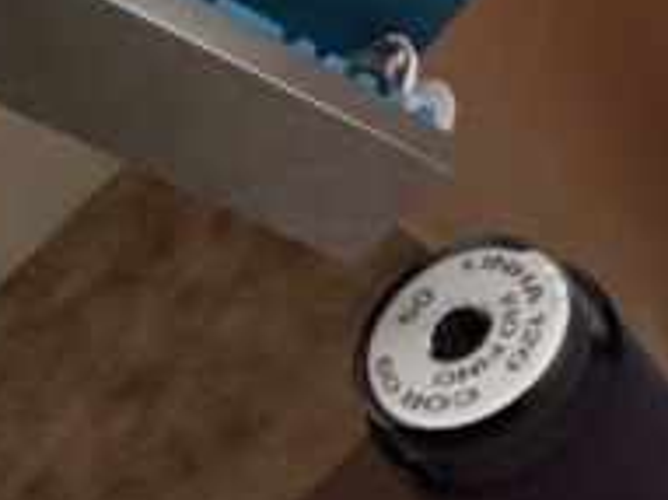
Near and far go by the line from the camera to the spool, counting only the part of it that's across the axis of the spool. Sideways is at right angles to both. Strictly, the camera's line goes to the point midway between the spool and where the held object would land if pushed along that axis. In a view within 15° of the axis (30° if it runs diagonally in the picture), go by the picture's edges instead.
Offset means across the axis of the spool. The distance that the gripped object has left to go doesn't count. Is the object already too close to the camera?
No

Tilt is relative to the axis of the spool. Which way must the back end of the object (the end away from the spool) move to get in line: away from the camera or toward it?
Toward it

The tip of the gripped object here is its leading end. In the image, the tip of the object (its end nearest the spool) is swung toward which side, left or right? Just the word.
right

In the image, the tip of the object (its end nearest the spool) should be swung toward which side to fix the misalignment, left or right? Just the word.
left

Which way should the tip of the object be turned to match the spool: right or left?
Left
